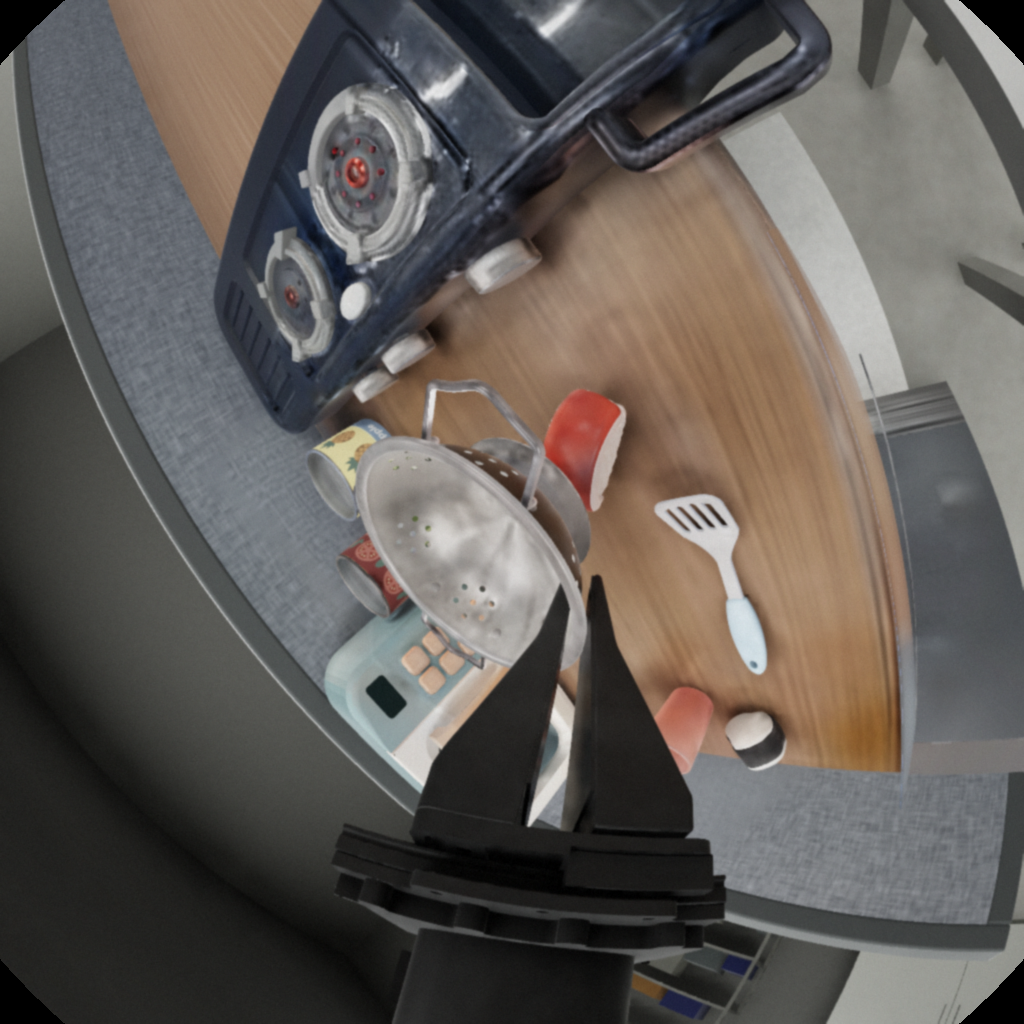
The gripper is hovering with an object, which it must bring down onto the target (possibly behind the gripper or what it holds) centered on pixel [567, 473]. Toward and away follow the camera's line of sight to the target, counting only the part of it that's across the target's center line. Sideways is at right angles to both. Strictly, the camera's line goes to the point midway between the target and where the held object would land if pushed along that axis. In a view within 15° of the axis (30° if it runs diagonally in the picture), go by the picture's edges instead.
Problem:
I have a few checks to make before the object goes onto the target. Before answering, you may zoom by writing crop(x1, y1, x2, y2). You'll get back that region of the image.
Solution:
crop(420, 390, 650, 620)
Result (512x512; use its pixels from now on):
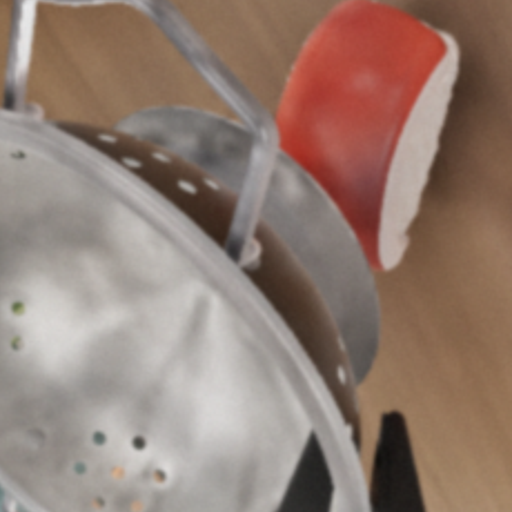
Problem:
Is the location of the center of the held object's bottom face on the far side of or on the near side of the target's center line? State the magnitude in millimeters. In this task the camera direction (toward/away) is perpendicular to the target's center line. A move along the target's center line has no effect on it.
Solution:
near side, 4.6 mm
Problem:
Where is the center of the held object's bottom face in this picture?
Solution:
(226, 265)
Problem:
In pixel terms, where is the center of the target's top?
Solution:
(328, 186)
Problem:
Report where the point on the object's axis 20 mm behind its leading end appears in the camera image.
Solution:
(153, 334)
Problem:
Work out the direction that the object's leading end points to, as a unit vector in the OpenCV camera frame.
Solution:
[0.59, -0.55, 0.59]
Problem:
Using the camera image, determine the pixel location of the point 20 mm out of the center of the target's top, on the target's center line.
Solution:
(272, 240)
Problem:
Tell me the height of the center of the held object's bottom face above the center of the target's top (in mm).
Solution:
35.1 mm
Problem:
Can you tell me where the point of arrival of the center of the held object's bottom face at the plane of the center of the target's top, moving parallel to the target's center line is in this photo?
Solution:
(331, 165)
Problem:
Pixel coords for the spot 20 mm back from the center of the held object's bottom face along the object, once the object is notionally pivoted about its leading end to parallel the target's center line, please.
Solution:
(153, 334)
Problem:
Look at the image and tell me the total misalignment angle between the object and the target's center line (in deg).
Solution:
0°
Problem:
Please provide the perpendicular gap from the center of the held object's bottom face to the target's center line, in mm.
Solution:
5.2 mm
